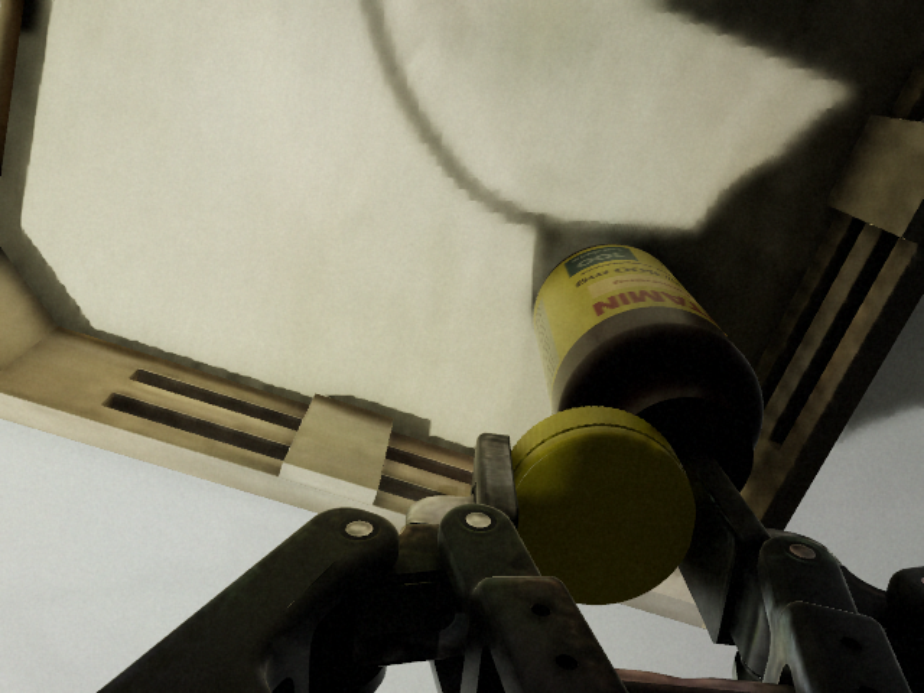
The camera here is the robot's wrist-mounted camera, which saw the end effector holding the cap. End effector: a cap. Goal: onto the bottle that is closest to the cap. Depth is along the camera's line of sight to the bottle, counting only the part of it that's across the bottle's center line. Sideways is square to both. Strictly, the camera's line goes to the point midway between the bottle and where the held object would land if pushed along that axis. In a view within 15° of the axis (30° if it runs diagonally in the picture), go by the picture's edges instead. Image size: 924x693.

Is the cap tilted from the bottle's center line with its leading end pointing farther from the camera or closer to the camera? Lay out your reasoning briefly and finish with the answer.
If it were straight, the cap would be seen about 32° from end-on
It's seen about 28° from end-on
Its rear end leans 32 - 28 = 4° closer to the camera, so its leading end points farther from the camera
So: Farther

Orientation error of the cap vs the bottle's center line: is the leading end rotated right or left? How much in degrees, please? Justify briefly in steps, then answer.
Leading end at (589, 491)
10 mm back along its center line: (596, 513)
If it were straight, that would be at (596, 516)
The difference has a component of 1.3 px right
At about 4.84 px/mm, that's 1.3 / 4.84 = 0.3 mm
Its rear end leans asin(0.3 / 10) = 2° that way, so its leading end points left
So: 2° left

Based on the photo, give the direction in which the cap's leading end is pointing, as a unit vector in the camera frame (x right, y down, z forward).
[0.02, -0.28, 0.96]

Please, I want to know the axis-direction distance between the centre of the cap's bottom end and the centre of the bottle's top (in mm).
4.7
